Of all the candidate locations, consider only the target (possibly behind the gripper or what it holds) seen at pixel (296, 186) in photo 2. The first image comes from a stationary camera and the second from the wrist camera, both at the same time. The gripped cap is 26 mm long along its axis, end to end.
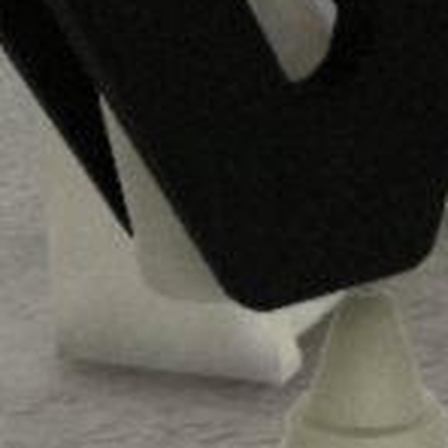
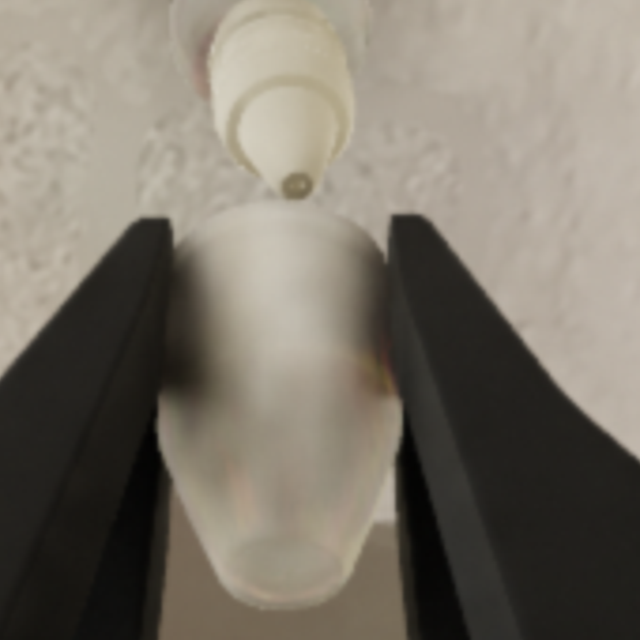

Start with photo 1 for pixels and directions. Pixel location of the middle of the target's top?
(365, 289)

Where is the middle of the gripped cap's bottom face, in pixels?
(266, 248)

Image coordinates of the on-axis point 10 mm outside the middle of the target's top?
(363, 159)

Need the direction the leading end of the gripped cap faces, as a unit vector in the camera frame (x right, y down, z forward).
[0.24, 0.88, 0.42]

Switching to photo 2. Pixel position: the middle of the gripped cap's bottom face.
(275, 283)

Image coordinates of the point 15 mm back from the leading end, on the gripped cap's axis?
(280, 437)

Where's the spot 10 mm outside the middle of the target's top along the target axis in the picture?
(304, 257)

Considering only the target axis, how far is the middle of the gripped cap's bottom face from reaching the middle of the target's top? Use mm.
4 mm

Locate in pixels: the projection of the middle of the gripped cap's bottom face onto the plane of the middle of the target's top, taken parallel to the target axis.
(273, 256)

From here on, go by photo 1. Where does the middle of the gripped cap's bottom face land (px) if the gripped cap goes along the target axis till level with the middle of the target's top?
(268, 296)

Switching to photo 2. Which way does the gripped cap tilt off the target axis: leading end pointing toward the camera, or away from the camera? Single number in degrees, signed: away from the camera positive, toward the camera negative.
-10

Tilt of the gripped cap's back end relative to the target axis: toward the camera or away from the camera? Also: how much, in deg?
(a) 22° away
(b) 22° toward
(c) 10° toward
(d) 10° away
d

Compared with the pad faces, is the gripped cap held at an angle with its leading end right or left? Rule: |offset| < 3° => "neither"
neither

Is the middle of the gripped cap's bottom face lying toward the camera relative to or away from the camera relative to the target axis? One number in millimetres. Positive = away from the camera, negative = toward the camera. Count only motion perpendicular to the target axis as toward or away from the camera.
7

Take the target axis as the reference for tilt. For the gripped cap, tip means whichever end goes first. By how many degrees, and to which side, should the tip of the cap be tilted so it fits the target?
2° to the left

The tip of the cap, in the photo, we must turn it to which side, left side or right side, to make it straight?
left

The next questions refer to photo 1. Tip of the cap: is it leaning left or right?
Right.

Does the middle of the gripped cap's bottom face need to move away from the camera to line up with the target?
yes

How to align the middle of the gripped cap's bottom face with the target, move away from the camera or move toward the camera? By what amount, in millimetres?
1 mm away
